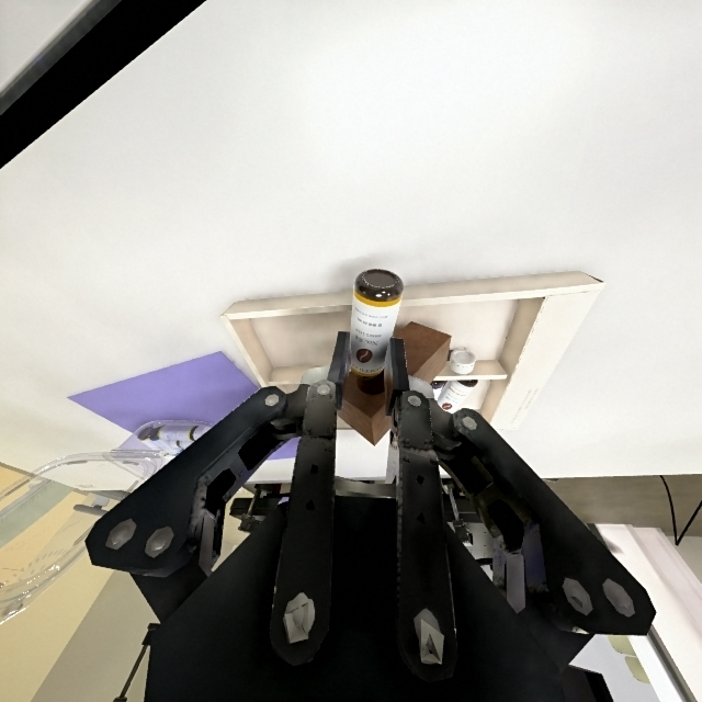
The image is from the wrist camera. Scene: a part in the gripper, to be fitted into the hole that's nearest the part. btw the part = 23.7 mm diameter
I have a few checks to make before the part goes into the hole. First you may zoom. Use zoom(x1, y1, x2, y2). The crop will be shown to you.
zoom(280, 250, 470, 440)
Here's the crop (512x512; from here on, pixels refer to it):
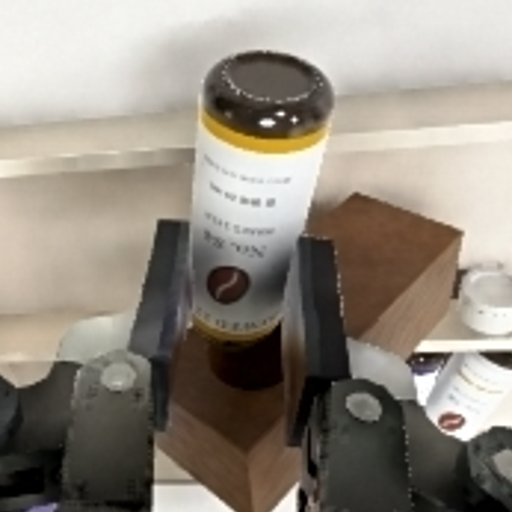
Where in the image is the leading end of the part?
[230, 326]
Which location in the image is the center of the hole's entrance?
[253, 352]
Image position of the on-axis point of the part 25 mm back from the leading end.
[241, 256]
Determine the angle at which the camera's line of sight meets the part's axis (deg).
39
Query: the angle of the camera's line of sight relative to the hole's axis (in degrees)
42
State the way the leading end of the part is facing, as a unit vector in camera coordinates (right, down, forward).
[-0.06, 0.68, 0.73]
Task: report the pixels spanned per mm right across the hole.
3.9
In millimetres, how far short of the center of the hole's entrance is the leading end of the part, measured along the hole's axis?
8.8 mm
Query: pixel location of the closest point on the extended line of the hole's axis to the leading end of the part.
[251, 328]
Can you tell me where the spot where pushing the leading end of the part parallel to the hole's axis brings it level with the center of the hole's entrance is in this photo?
[233, 349]
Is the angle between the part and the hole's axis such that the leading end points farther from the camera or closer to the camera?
farther
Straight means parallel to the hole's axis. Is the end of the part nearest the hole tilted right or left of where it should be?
left
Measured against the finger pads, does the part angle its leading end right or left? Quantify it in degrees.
0°
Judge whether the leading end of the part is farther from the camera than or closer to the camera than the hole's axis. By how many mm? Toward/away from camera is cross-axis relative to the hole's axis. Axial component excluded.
1.7 mm farther
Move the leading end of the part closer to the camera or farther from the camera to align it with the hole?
closer
